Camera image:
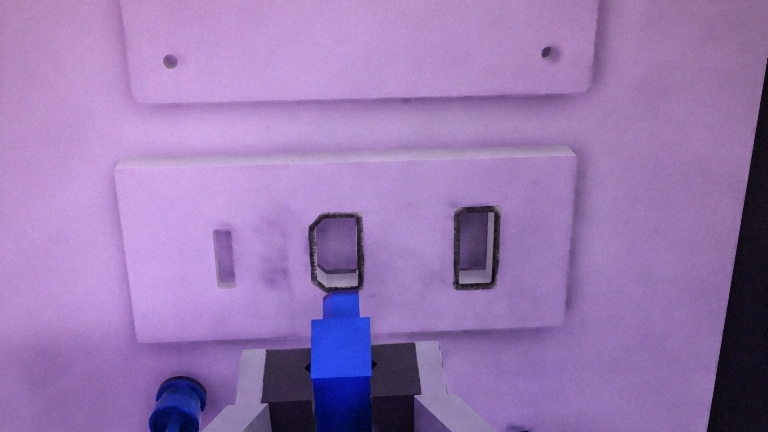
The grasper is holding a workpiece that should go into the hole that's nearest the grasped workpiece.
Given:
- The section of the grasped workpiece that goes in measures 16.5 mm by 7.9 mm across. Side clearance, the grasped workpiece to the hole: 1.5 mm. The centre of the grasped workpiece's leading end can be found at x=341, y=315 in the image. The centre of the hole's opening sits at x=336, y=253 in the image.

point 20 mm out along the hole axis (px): x=337, y=288
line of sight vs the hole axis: 24°
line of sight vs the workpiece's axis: 47°
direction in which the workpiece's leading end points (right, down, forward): [-0.05, -0.65, 0.76]
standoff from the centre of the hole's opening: 33 mm
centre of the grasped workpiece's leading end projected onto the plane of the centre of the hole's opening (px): x=339, y=254
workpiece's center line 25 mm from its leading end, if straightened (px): x=344, y=376
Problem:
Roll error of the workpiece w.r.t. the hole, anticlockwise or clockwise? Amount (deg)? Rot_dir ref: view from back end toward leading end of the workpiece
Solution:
anticlockwise, 1°
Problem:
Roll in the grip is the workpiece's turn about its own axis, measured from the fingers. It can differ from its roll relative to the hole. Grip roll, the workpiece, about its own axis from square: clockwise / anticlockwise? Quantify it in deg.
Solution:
clockwise, 1°
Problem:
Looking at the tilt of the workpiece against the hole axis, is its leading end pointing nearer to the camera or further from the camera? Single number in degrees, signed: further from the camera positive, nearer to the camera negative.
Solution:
-18
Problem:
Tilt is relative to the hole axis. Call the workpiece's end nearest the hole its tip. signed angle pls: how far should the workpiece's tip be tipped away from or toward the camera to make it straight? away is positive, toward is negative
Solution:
+18°
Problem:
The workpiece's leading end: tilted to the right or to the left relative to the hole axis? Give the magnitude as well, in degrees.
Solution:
right, 1°
